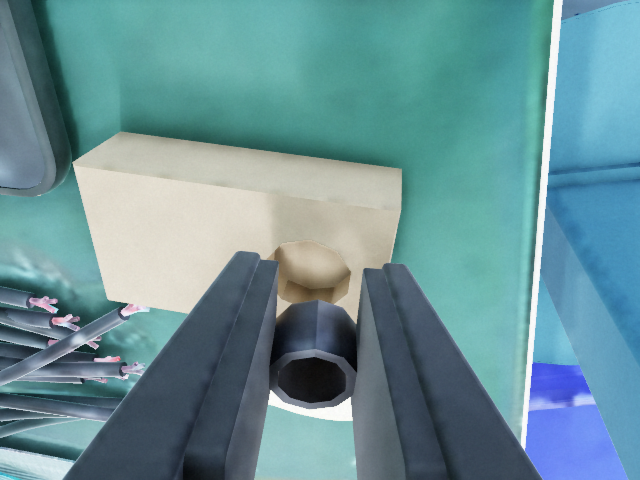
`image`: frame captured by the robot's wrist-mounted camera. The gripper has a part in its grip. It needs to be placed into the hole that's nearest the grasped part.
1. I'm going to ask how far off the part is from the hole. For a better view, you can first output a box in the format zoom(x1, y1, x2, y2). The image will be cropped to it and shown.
zoom(220, 220, 450, 450)
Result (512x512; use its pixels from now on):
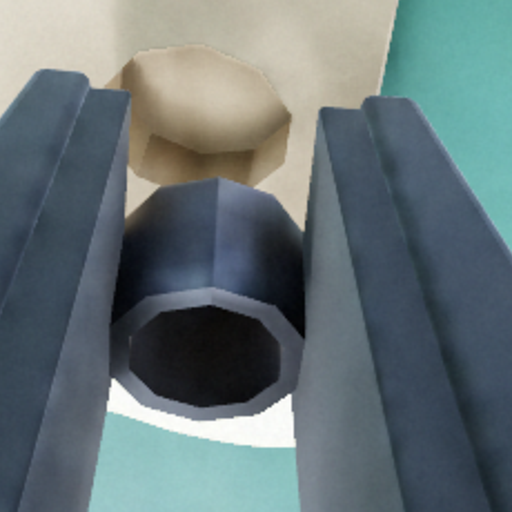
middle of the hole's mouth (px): (195,125)
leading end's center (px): (211,246)
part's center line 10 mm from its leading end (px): (205,349)
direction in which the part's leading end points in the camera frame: [0.03, -0.56, 0.83]
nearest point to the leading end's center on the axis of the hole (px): (168,215)
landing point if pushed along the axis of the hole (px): (233,153)
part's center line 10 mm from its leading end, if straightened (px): (188,346)
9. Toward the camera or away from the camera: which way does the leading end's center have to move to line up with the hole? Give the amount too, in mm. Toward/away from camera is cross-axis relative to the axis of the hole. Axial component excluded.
toward, 2 mm
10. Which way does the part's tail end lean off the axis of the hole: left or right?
right
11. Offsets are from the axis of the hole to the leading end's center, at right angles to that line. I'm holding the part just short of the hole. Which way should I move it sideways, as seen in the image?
Left.
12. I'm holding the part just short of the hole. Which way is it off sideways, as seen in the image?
Right.
